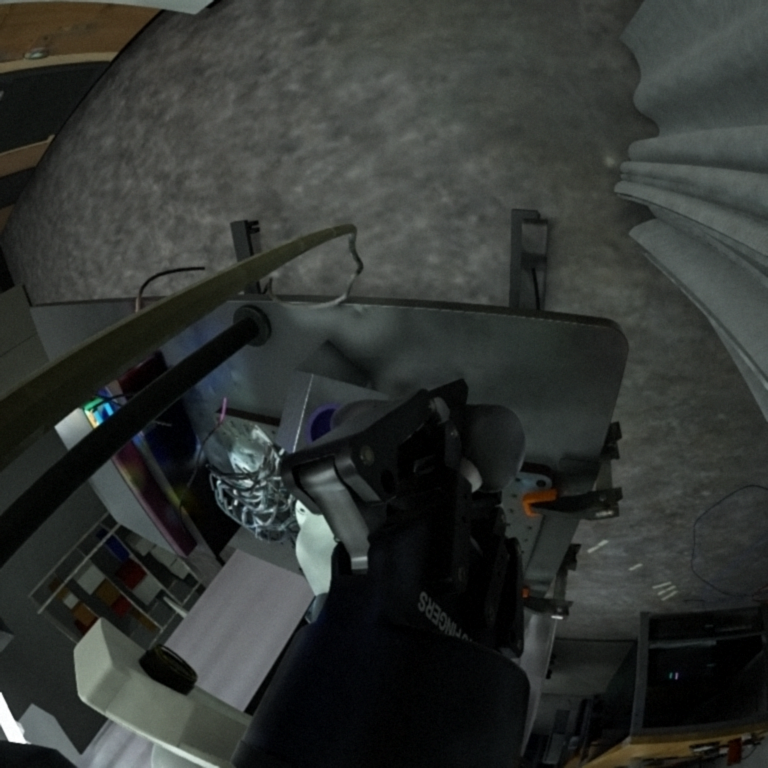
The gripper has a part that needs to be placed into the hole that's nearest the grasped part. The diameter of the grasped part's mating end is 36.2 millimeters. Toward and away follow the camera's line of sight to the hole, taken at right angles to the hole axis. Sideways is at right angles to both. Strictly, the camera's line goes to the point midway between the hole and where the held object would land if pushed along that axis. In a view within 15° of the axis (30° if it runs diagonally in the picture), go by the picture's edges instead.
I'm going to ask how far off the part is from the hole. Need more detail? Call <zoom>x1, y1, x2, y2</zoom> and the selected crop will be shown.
<zoom>250, 330, 390, 470</zoom>
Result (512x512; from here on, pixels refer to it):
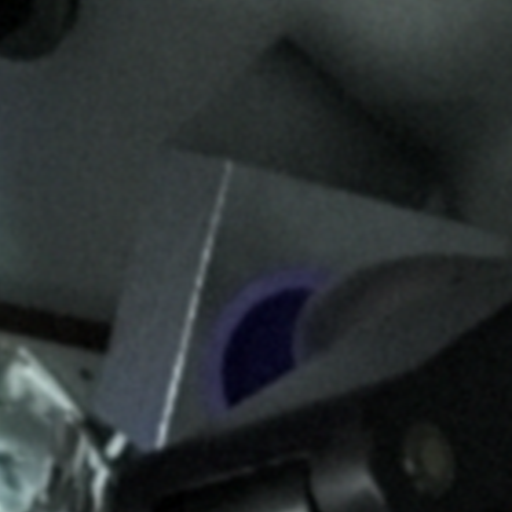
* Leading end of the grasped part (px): [344, 340]
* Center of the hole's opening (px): [297, 367]
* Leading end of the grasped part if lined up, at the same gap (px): [364, 398]
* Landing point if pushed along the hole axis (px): [277, 313]
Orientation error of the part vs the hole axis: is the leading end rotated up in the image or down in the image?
Down
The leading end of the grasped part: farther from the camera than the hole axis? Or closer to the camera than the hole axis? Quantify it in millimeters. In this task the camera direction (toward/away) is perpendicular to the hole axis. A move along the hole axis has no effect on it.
9.9 mm closer
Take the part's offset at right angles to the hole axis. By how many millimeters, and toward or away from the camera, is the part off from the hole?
9.9 mm toward the camera.
